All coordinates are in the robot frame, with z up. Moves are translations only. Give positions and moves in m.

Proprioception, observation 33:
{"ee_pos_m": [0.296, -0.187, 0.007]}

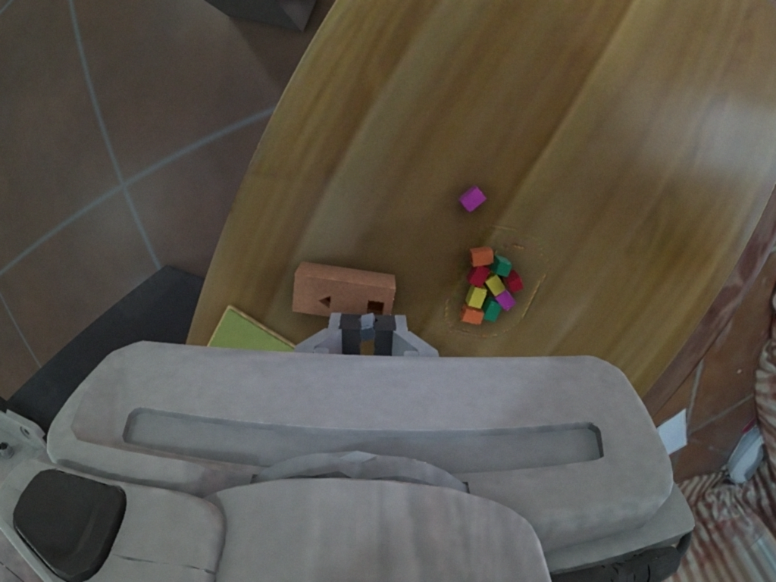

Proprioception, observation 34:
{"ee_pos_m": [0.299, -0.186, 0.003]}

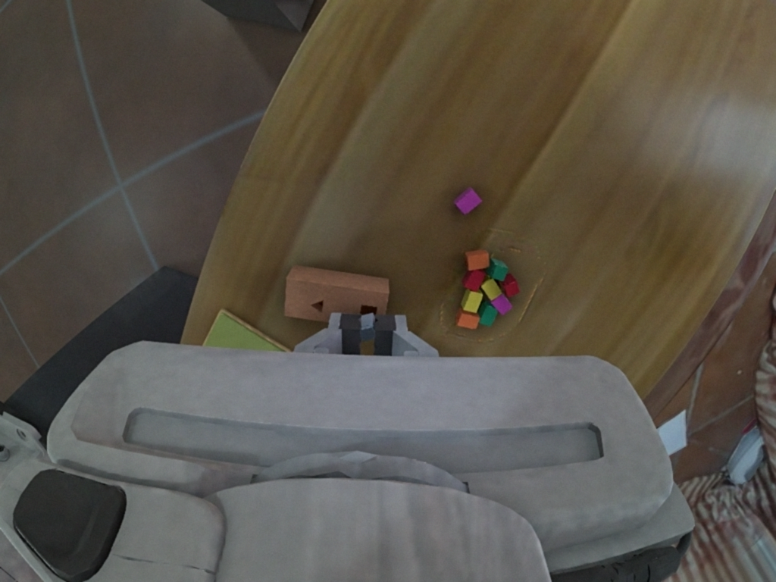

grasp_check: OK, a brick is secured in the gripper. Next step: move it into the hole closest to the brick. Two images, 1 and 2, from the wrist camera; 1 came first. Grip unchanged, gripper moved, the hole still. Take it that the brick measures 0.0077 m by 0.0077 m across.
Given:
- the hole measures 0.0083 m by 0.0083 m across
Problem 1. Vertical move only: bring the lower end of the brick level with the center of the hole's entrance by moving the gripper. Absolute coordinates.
[0.299, -0.186, 0.000]
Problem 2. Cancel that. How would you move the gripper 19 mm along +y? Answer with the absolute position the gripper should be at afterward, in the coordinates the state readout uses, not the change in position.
[0.299, -0.167, 0.003]
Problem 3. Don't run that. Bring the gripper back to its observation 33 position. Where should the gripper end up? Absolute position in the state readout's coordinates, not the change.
[0.296, -0.187, 0.007]
